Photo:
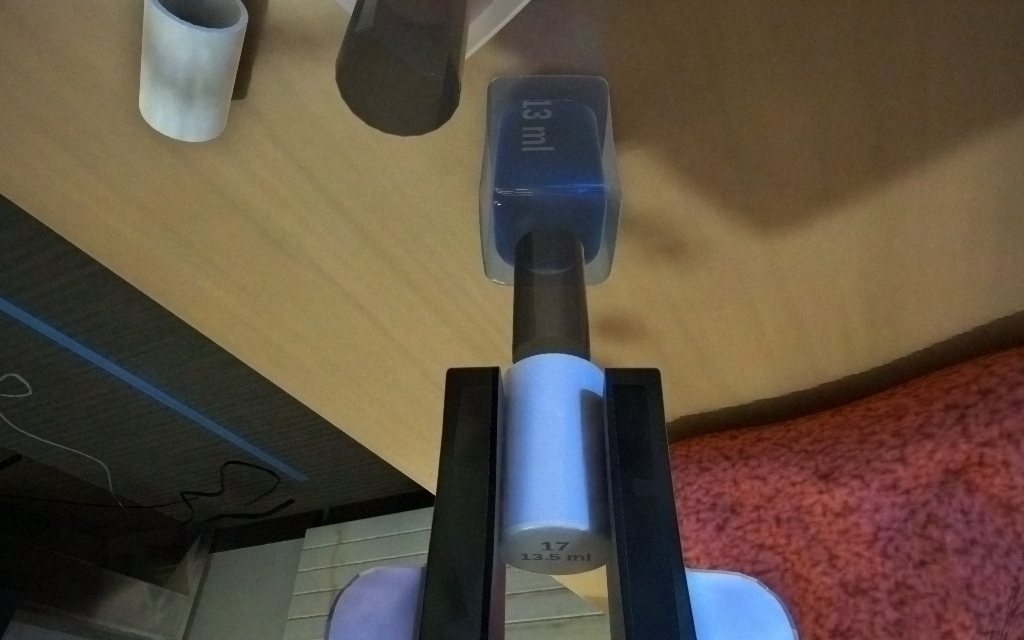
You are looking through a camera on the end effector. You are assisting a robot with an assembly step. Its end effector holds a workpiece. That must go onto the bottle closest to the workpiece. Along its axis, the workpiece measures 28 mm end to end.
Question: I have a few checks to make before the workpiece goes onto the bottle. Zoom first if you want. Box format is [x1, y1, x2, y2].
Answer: [380, 280, 710, 610]
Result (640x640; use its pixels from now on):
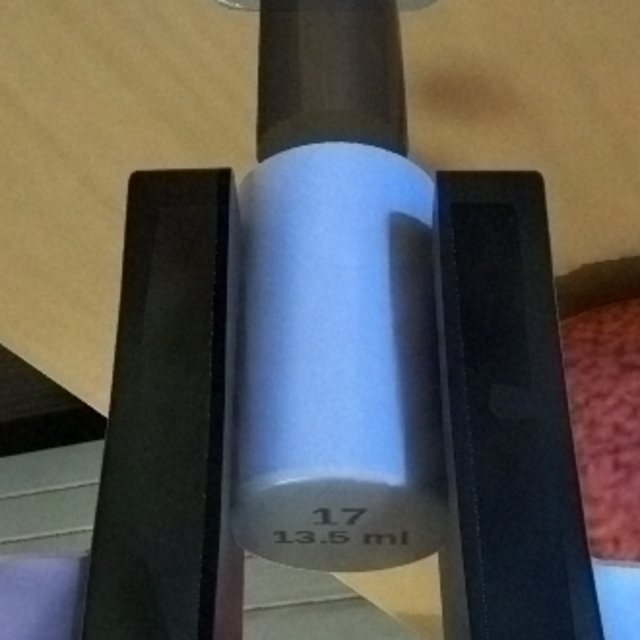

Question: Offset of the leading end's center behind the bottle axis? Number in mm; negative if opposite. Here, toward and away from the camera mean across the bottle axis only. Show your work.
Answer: Leading end at (336,207), bottle at (332,154)
Gap along the axis ≈ 5.6 mm
Pushed straight on, it lands at (334,152)
Its miss has a component of 1.9 px toward the viewer
Scale that way ≈ 6.55 px/mm
Offset = 1.9 / 6.55 = 0.3 mm
=> -0.3

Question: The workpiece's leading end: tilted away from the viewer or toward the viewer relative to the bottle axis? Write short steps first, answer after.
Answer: If it were straight, the workpiece would be seen about 58° from end-on
It's seen about 53° from end-on
Its back end leans 58 - 53 = 5° toward the viewer, so its leading end points away from the viewer
=> away

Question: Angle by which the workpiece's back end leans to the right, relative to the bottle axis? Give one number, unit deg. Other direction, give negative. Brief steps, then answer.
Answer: Leading end at (336,207)
20 mm back along its center line: (338,428)
If it were straight, that would be at (341,439)
The difference has a component of 2.7 px to the left
At about 13.73 px/mm, that's 2.7 / 13.73 = 0.2 mm
Its back end leans asin(0.2 / 20) = 1° that way, so its leading end points to the right
=> -1

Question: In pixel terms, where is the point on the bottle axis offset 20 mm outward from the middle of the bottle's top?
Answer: (337,370)

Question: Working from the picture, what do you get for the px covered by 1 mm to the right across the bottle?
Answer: 11.6
